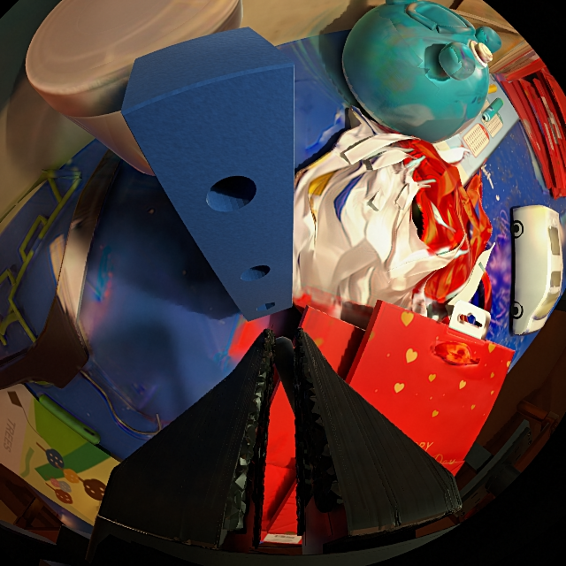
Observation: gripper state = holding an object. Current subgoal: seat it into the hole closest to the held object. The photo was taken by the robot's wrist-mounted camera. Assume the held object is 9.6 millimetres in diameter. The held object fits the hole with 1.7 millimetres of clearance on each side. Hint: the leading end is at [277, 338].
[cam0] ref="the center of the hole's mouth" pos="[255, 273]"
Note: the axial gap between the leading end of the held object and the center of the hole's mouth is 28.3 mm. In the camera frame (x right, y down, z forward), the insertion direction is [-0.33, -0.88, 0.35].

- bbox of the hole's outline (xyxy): [240, 265, 270, 281]
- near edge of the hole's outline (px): [253, 267]
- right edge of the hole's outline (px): [270, 268]
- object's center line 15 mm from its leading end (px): [290, 372]
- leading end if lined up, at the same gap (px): [277, 336]
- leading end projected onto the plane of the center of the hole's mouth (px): [256, 277]
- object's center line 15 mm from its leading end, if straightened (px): [290, 373]

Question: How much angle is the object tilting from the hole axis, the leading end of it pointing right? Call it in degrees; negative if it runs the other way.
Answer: -0.6

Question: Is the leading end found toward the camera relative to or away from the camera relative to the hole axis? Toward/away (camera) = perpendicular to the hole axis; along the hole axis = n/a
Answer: away

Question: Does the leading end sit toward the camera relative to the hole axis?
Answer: no

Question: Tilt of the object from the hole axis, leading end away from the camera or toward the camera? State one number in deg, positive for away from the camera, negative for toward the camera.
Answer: -14.9
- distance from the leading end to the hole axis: 4.3 mm
